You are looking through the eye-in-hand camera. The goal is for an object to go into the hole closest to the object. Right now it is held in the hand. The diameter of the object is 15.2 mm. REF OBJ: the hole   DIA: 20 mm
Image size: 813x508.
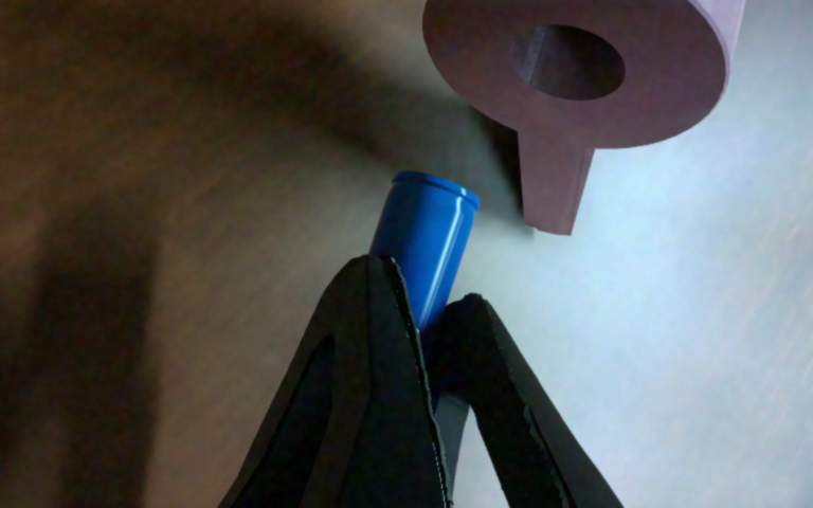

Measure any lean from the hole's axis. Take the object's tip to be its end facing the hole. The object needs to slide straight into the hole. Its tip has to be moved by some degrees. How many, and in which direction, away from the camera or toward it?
10 degrees, away from the camera.

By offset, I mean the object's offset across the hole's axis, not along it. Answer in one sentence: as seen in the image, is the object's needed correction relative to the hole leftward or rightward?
Its needed correction is rightward.

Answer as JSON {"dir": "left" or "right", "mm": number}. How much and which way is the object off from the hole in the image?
{"dir": "left", "mm": 14}

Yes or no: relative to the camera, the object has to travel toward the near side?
Yes

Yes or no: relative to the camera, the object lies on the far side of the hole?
Yes
